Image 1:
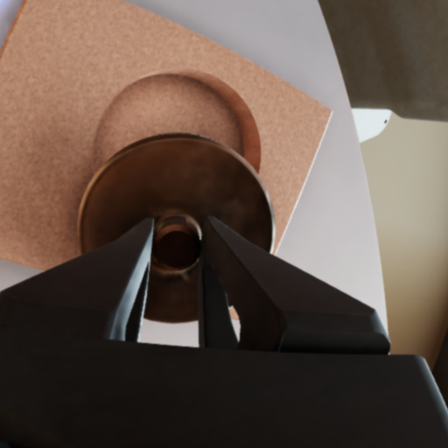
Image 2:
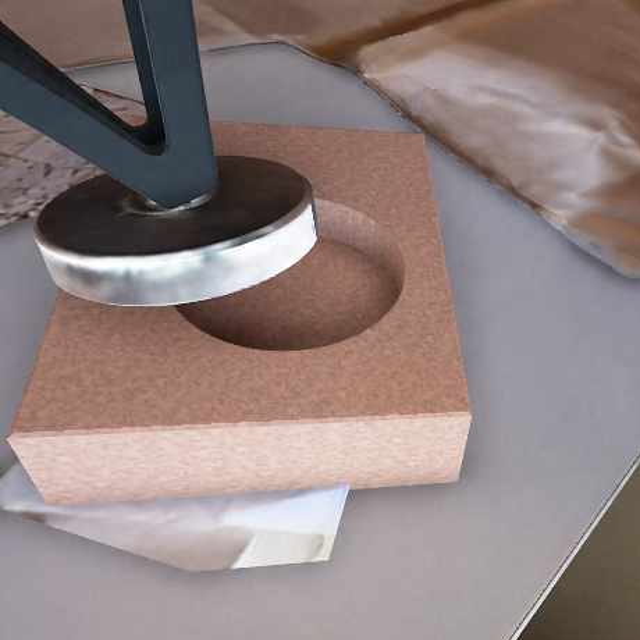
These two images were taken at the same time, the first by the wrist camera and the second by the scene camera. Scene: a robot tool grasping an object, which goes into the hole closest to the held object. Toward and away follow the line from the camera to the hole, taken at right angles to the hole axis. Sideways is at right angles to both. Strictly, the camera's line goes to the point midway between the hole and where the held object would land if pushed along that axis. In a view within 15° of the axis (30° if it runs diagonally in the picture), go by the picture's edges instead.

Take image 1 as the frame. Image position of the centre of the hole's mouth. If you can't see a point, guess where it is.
[181, 156]

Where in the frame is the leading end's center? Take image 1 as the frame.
[176, 225]

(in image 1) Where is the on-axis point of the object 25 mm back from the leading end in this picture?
[176, 247]

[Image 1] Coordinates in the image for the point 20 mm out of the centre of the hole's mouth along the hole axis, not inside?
[199, 160]

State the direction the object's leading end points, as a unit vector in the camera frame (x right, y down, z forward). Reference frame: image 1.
[-0.05, -0.35, 0.93]

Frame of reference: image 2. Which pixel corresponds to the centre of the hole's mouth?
[290, 265]

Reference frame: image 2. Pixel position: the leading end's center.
[193, 244]

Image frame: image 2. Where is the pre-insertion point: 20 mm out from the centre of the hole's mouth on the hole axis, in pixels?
[286, 213]

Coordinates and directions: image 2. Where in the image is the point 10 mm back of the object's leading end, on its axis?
[183, 211]

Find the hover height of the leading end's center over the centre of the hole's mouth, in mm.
11.5 mm

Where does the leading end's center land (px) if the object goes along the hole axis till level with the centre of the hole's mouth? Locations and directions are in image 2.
[199, 274]

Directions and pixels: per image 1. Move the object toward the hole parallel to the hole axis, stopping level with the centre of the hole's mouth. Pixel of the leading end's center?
[168, 218]

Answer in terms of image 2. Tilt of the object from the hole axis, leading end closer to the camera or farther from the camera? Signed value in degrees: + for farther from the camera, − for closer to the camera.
-15

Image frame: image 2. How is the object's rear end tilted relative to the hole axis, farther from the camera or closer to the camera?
Farther

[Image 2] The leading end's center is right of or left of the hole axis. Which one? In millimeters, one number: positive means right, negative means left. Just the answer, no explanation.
-25.5

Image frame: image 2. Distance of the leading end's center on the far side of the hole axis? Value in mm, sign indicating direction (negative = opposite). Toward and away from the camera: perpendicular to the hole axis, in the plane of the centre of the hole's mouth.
-0.3
